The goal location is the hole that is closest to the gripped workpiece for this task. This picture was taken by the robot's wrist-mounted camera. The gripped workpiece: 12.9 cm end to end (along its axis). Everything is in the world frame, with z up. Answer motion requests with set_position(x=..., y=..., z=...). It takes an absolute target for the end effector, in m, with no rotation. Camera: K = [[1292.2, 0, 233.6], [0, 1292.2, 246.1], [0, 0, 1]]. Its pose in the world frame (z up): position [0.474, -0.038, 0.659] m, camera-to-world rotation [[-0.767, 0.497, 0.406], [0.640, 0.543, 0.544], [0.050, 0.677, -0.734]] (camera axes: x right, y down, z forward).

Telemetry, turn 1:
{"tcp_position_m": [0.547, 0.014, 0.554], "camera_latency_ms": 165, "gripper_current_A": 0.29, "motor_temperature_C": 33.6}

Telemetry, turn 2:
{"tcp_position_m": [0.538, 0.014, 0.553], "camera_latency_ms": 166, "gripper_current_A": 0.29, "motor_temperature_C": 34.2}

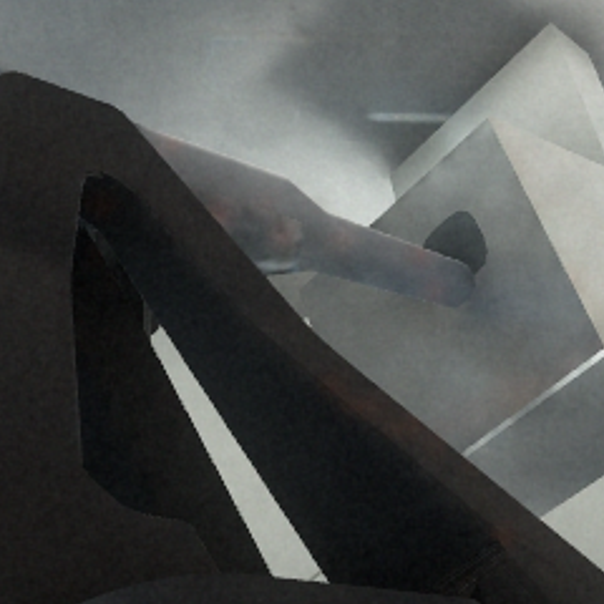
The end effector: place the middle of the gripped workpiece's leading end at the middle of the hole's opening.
set_position(x=0.538, y=0.013, z=0.547)

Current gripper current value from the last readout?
0.29 A

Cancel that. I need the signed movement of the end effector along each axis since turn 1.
[-0.009, 0.000, -0.001]

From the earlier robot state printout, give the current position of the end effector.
[0.538, 0.014, 0.553]
